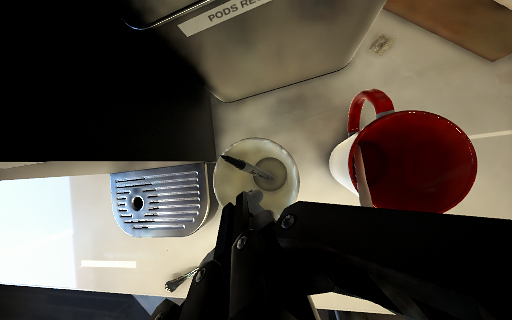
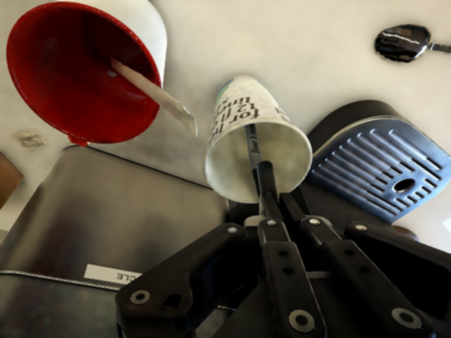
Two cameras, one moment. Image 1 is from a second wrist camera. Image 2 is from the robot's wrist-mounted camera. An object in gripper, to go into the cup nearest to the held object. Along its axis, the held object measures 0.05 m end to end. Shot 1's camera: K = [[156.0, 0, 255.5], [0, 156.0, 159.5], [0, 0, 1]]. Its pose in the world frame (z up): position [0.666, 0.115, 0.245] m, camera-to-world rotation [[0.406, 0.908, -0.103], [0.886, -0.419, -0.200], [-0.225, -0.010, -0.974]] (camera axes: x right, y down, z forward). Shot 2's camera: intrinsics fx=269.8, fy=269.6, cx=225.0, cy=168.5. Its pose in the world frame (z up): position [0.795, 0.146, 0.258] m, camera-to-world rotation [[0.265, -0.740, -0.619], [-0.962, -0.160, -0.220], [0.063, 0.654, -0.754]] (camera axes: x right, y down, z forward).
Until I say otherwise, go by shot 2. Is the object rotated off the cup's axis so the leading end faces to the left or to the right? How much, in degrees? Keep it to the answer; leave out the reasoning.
3 deg right

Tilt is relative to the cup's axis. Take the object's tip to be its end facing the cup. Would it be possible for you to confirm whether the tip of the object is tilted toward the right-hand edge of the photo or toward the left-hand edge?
It is tilted toward the right-hand edge.

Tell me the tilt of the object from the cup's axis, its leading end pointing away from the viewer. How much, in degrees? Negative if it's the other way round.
0

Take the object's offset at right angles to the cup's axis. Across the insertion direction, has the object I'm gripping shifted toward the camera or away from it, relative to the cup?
It has shifted toward the camera.

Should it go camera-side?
No.

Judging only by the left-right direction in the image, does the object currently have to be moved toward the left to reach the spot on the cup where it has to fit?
Yes

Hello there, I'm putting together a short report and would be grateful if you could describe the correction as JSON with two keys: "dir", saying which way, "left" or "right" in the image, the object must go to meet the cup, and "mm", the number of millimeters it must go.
{"dir": "left", "mm": 5.6}
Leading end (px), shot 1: (256, 196)
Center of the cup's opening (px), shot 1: (253, 181)
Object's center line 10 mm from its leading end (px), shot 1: (254, 198)
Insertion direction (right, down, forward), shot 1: [0.22, 0.01, 0.97]
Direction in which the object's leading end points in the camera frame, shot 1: [0.20, 0.06, 0.98]
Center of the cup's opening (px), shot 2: (257, 167)
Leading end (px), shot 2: (264, 166)
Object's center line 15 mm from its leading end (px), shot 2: (267, 181)
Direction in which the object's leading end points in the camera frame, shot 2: [-0.01, -0.67, 0.74]
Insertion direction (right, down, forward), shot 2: [-0.06, -0.65, 0.75]
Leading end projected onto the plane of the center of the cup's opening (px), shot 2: (261, 154)
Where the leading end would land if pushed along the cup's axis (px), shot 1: (260, 193)
